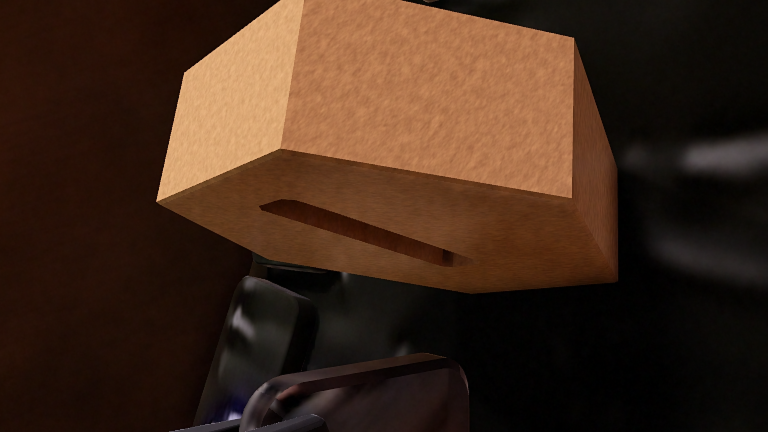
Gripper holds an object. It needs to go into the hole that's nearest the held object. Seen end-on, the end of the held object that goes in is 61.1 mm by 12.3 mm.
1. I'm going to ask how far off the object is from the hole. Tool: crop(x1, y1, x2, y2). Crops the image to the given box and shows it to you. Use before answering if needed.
crop(170, 32, 570, 432)
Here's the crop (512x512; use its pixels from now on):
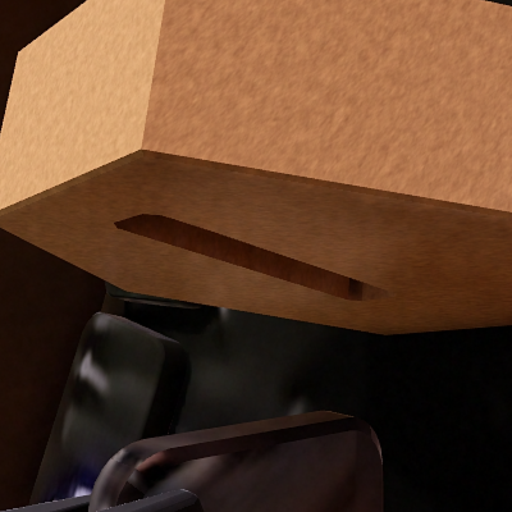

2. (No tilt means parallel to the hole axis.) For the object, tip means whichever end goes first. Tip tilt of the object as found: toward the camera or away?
As found, the tip is tilted 15° toward the camera.

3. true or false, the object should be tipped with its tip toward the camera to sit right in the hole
false
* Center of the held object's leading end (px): (252, 426)
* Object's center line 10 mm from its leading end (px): (251, 482)
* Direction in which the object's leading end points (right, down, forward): [0.01, -1.00, 0.02]
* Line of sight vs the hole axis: 75°

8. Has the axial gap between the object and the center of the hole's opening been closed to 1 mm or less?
No
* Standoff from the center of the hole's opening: 0.031 m
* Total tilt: 16°
